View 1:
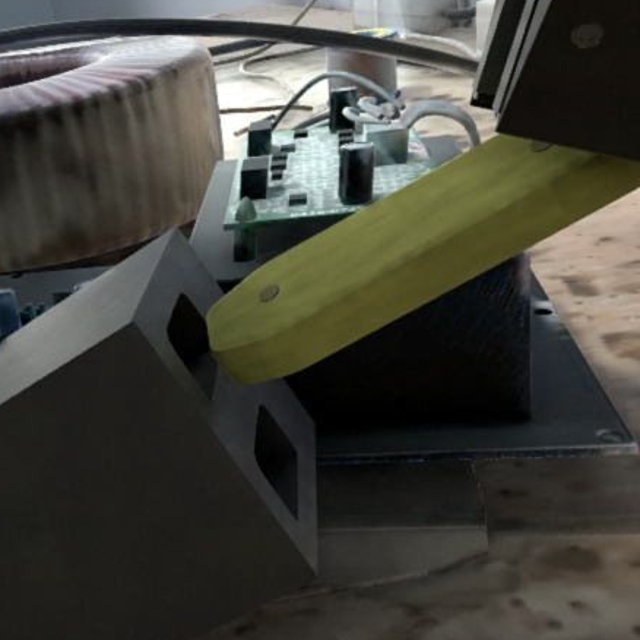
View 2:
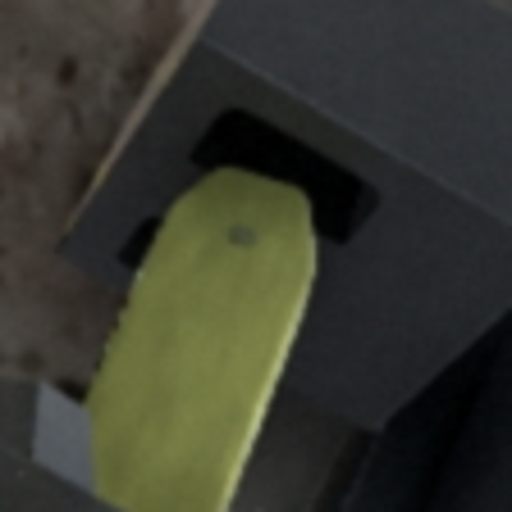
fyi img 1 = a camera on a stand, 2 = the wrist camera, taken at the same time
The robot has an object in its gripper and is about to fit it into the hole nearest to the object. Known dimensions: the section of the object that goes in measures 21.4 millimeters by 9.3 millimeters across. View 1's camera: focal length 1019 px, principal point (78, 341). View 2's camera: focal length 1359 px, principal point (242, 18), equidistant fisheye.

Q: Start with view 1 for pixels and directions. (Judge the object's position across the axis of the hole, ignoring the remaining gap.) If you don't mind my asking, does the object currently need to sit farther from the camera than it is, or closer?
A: farther

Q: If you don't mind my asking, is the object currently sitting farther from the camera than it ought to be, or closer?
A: closer

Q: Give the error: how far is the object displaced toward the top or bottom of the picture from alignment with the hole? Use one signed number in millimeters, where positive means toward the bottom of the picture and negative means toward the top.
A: +3 mm

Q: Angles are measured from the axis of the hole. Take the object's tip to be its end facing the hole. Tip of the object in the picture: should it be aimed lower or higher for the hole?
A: lower
